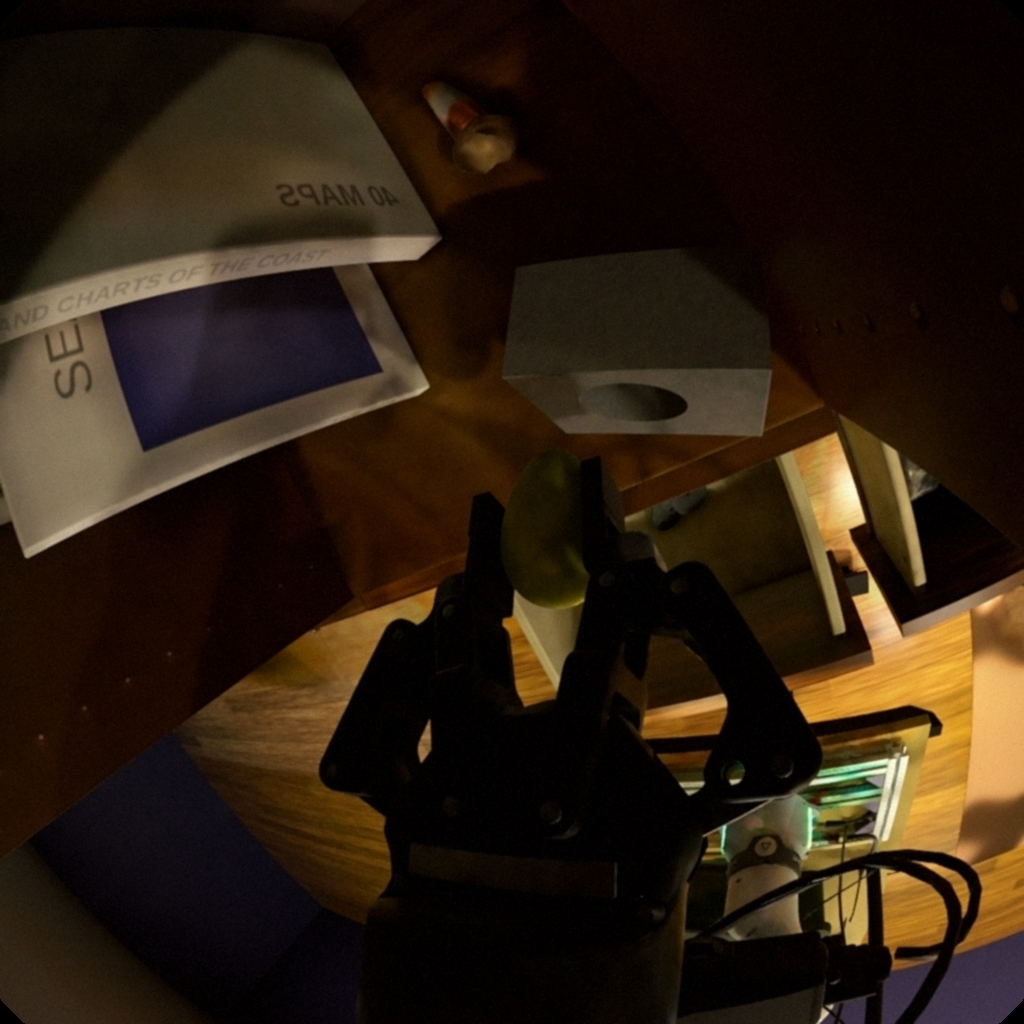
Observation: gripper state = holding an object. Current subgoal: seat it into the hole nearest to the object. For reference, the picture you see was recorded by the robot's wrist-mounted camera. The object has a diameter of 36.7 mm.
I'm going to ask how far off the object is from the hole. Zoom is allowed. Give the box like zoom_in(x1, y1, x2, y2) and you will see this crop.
zoom_in(310, 260, 790, 740)
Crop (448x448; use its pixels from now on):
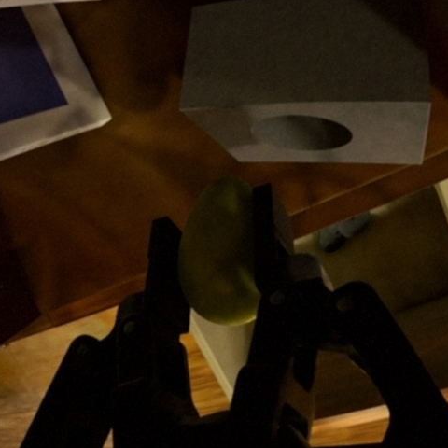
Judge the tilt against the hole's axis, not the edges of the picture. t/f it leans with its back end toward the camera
true
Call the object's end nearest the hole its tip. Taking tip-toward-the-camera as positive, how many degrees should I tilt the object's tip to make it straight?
2 degrees
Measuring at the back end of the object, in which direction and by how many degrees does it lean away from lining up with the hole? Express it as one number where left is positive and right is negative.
-7°
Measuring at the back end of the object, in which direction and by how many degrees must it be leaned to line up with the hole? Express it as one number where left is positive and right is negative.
+7°
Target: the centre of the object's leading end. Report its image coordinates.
[227, 176]
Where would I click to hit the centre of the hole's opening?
[301, 134]
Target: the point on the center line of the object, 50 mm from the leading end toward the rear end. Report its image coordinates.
[230, 314]
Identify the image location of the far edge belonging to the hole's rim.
[297, 150]
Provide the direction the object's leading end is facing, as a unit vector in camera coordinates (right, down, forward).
[-0.01, -0.99, 0.16]
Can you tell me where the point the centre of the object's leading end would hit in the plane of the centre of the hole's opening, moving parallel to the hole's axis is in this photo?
[232, 127]
